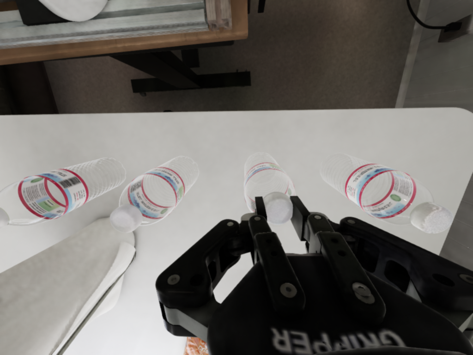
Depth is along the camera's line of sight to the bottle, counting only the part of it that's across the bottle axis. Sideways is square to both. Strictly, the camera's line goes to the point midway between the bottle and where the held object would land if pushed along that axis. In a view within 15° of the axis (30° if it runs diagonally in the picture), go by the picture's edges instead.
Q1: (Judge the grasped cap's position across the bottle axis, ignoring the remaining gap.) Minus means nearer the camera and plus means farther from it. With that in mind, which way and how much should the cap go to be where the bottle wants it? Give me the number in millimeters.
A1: +13.0 mm
